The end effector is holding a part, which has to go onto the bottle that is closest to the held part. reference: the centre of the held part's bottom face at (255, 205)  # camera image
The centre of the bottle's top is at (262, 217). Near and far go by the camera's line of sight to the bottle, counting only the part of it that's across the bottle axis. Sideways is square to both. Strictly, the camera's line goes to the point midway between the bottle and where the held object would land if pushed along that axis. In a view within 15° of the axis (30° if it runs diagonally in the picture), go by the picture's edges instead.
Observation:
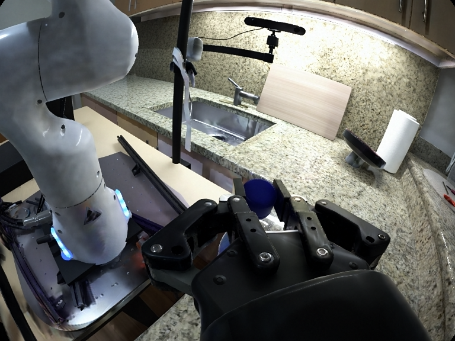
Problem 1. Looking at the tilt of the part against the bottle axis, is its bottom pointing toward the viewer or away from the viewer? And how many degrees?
Away, 12°

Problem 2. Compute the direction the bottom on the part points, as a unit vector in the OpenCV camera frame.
[-0.04, 0.69, 0.73]

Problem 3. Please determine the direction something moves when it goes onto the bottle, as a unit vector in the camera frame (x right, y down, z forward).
[-0.13, 0.81, 0.58]

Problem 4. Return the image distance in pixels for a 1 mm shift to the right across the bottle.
1.0

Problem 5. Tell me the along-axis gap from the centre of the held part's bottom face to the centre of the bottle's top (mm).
13.6 mm

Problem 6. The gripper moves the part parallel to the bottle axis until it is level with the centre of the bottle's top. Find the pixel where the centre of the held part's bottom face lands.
(252, 215)

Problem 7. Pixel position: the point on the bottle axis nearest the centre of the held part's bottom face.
(266, 207)
